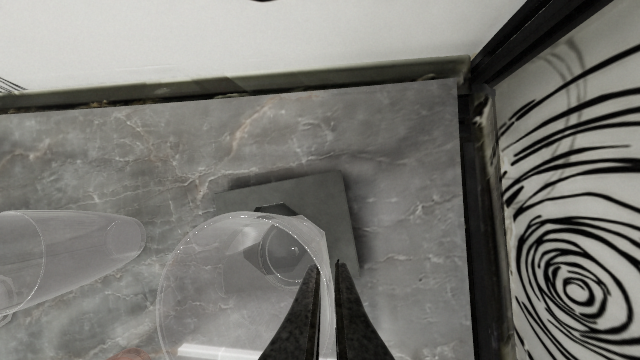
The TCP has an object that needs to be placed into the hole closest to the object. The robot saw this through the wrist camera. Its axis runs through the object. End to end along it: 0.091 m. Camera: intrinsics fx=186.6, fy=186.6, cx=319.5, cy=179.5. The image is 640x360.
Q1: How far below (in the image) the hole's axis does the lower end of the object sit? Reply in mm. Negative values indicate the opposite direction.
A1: 10

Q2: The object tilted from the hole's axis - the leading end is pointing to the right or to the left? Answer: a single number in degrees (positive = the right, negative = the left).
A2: 0
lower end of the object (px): (293, 251)
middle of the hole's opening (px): (274, 238)
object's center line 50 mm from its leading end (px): (274, 271)
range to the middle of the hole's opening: 18.9 cm
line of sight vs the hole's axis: 23 degrees
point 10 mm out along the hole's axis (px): (270, 240)
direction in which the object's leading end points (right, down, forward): [0.12, 0.10, 0.99]
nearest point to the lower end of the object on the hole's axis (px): (273, 238)
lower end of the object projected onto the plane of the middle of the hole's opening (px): (294, 250)
